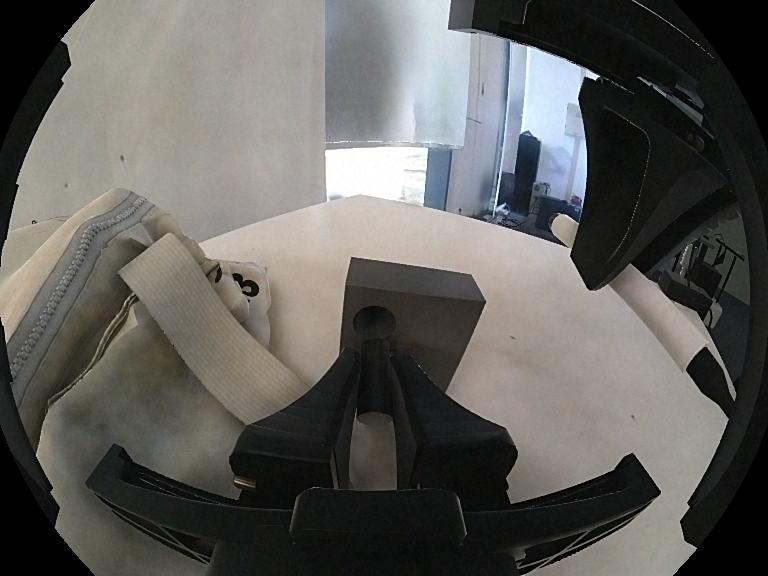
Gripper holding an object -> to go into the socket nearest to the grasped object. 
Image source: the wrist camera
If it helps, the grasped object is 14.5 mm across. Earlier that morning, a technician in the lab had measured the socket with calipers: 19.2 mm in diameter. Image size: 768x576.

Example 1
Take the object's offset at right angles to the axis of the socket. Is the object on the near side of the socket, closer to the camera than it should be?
No
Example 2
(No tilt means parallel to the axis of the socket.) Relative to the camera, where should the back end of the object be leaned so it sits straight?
Toward the camera
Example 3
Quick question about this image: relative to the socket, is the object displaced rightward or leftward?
It's displaced rightward.
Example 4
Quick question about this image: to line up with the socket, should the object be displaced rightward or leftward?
It should be displaced leftward.
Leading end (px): [375, 347]
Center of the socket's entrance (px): [374, 323]
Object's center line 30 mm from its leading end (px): [374, 407]
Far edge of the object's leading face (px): [375, 357]
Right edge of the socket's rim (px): [396, 324]
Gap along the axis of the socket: 4 mm
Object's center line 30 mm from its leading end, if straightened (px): [375, 401]
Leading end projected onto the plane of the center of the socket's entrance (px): [376, 342]
